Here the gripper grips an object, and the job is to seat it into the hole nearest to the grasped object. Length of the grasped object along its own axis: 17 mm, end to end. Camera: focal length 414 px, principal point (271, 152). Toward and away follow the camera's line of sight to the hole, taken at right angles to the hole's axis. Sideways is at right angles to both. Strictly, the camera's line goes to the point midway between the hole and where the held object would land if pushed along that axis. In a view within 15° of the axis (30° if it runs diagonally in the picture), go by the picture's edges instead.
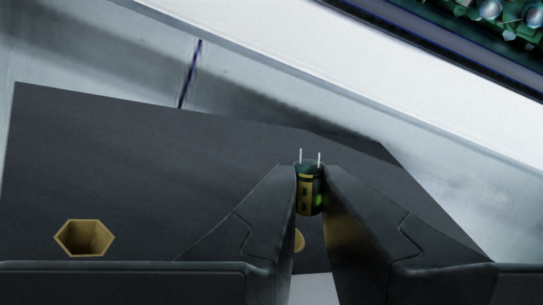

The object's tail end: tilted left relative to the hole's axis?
yes
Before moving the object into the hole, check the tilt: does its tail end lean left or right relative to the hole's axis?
left
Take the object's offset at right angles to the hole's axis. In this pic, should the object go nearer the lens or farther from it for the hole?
Farther
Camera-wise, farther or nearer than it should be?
Nearer
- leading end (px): (307, 208)
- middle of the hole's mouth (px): (285, 236)
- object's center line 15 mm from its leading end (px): (309, 159)
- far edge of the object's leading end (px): (311, 200)
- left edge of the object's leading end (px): (292, 205)
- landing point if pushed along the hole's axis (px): (283, 248)
